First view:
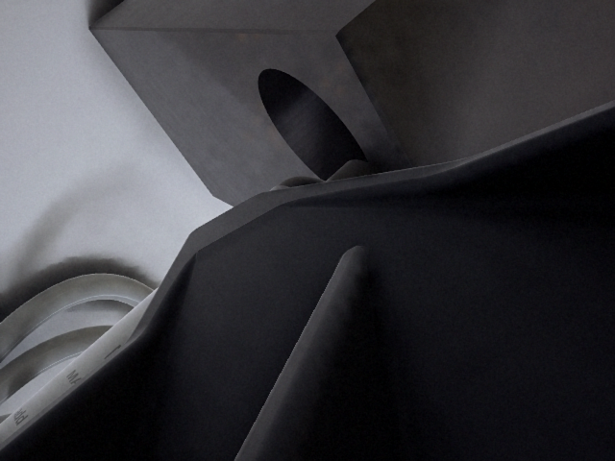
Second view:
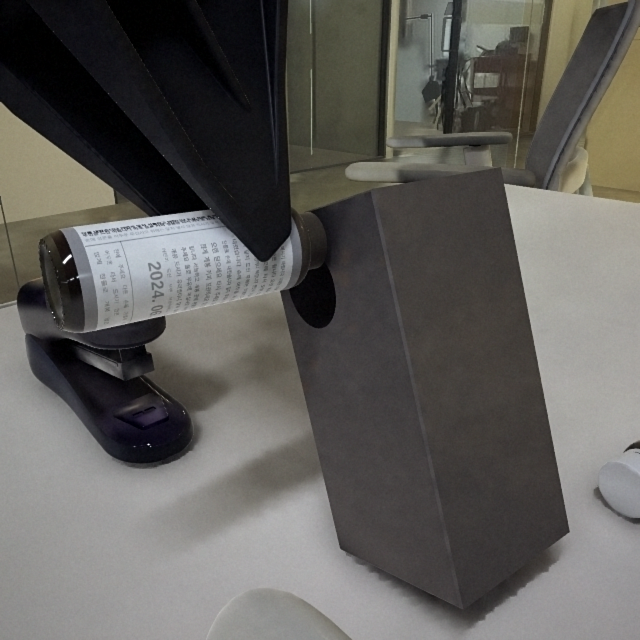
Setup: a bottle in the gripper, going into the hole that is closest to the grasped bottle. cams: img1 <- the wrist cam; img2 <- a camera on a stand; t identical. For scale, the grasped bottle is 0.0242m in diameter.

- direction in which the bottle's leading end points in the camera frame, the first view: [0.71, -0.64, 0.29]
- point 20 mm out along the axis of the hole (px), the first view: (216, 223)
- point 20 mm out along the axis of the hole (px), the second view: (252, 303)
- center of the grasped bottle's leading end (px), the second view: (311, 240)

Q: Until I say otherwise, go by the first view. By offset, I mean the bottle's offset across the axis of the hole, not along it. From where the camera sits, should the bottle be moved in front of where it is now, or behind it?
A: behind

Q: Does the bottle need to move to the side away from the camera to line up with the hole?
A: Yes

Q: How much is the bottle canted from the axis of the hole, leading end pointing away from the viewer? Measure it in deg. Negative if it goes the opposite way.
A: 2

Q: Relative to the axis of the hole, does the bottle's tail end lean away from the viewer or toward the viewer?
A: toward
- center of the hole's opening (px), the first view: (314, 137)
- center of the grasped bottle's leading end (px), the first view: (384, 204)
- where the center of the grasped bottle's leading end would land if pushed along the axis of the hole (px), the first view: (392, 197)

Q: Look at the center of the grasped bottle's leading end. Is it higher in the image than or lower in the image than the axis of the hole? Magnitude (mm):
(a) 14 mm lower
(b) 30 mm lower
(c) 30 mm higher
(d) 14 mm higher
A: a

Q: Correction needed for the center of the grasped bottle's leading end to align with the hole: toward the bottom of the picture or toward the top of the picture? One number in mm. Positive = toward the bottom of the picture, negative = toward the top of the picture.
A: -14
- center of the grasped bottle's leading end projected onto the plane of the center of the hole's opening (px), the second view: (315, 239)
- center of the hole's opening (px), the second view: (310, 287)

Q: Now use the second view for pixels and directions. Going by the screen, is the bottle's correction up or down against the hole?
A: The correction is down on the screen.

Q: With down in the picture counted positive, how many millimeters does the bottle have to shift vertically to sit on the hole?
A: 13 mm
